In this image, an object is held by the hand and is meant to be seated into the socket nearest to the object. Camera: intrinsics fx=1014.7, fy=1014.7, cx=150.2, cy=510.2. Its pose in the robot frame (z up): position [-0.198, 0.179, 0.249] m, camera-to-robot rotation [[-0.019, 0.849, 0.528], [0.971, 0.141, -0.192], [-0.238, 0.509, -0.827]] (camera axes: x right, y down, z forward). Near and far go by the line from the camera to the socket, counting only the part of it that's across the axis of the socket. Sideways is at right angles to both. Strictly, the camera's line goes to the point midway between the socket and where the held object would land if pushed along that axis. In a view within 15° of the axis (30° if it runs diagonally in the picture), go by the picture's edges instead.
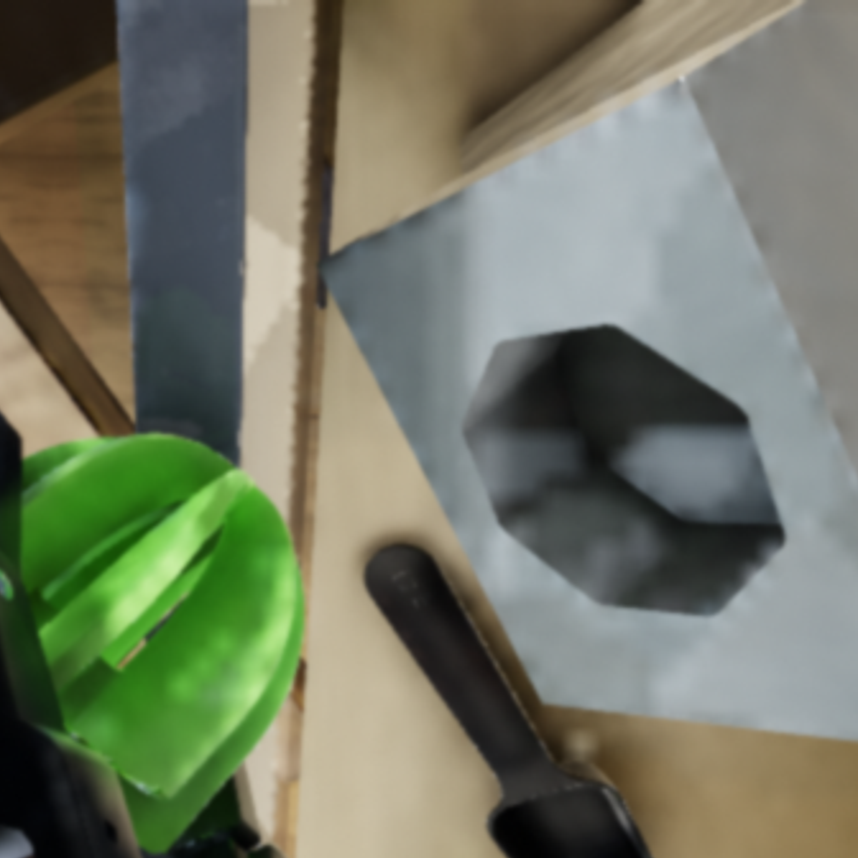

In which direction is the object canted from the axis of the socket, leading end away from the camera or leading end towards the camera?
towards

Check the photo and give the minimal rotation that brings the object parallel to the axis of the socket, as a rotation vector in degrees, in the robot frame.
[-2, -12, -8]

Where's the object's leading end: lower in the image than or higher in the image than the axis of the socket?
higher

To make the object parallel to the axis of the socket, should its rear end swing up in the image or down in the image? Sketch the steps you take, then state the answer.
Leading end at x=250, y=487
30 mm back along its center line: x=118, y=615
If it were straight, that would be at x=108, y=587
The difference has a component of 24.2 px down in the image
At about 6.5 px/mm, that's 24.2 / 6.5 = 3.7 mm
Its rear end leans asin(3.7 / 30) = 7° that way, so its leading end points up in the image
So: up

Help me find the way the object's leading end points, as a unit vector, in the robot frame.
[-0.47, 0.55, -0.69]

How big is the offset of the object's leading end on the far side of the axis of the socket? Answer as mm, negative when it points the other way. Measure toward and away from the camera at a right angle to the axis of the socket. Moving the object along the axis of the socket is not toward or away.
4.2

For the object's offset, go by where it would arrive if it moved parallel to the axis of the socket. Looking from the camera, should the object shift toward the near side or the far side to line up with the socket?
Near side

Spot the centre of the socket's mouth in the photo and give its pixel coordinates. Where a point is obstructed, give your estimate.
x=604, y=477

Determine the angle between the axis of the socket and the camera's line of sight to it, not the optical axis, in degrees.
46

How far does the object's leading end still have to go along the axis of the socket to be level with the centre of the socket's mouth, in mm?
54.4 mm

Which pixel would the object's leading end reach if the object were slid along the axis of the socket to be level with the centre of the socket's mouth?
x=461, y=339

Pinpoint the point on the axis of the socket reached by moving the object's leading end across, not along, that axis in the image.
x=401, y=653
